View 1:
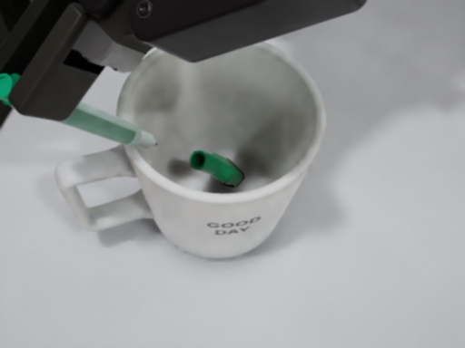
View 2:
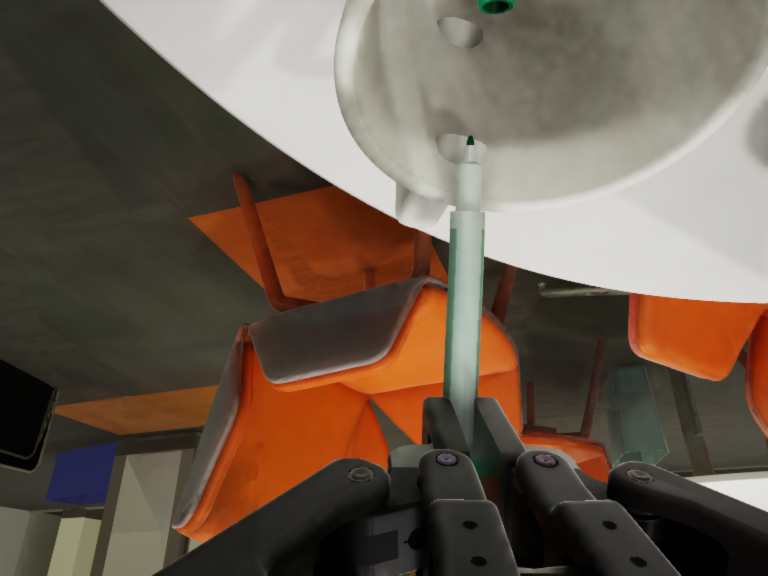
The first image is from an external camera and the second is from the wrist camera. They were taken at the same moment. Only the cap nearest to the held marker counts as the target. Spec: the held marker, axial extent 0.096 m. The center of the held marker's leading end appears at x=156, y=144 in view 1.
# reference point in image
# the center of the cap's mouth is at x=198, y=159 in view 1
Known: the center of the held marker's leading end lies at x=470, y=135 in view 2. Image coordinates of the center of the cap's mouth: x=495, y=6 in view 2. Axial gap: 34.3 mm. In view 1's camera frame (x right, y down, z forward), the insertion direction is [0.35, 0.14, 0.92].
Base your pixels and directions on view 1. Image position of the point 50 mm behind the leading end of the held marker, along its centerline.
x=92, y=120
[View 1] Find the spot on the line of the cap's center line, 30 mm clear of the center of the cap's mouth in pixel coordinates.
x=171, y=149
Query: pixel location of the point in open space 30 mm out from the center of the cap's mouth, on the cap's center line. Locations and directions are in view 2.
x=492, y=118
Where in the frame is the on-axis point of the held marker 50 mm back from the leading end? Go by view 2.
x=463, y=311
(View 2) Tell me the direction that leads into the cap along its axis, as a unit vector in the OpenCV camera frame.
[0.02, -1.00, -0.06]
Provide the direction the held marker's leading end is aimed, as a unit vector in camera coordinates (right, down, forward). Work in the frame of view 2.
[0.03, -1.00, -0.07]
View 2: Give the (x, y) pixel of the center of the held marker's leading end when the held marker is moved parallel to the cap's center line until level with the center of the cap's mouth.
x=474, y=10
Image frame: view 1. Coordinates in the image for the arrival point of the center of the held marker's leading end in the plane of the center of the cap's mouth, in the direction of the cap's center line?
x=188, y=156
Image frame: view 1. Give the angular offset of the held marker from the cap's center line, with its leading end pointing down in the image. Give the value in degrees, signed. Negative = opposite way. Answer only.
0
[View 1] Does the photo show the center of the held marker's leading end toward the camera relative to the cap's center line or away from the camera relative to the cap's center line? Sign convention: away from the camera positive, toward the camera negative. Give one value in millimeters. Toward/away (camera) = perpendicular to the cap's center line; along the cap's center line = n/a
+6.0
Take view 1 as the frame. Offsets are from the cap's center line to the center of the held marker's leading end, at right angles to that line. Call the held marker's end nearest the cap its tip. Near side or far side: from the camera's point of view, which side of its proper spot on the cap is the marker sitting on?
Far side
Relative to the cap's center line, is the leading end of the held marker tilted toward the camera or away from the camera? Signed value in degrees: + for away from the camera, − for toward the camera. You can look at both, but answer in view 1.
-1
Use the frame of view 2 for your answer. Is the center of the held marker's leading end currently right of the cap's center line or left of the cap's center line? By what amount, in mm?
left, 5.8 mm
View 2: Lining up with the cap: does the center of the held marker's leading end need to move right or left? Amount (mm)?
right, 5.8 mm
